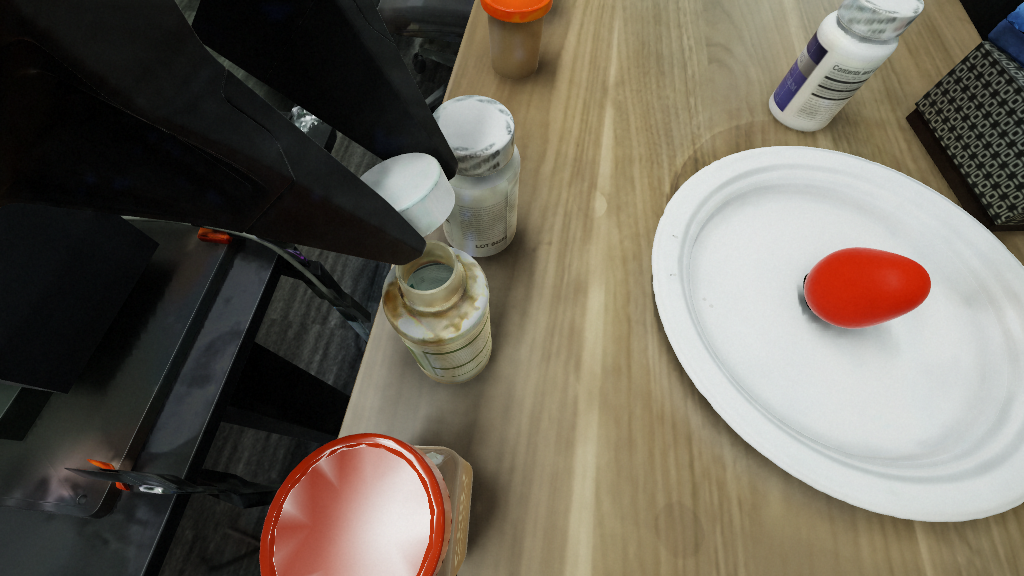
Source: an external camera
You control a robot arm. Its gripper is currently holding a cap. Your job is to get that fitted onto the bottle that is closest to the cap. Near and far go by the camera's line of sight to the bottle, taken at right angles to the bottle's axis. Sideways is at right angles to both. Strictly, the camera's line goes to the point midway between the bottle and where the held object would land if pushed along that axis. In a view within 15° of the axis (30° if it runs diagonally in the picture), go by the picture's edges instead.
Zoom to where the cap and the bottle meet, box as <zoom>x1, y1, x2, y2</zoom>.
<zoom>290, 80, 520, 310</zoom>
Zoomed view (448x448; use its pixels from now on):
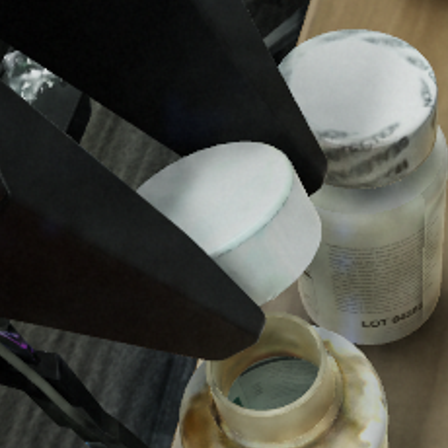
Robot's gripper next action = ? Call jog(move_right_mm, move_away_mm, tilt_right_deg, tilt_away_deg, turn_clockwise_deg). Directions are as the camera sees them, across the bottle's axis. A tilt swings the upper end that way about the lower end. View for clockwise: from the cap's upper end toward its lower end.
jog(-0.4, 0.0, 10, -18, 0)
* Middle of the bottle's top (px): [266, 361]
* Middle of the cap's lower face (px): [234, 258]
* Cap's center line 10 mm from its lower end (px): [202, 202]
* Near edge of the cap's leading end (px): [247, 316]
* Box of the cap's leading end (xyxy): [147, 197, 323, 327]
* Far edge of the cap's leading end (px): [223, 208]
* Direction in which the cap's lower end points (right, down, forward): [0.25, 0.61, 0.75]
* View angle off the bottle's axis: 30.7°
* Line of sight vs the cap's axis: 56.7°
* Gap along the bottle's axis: 30.4 mm
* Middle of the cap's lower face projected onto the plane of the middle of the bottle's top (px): [268, 360]
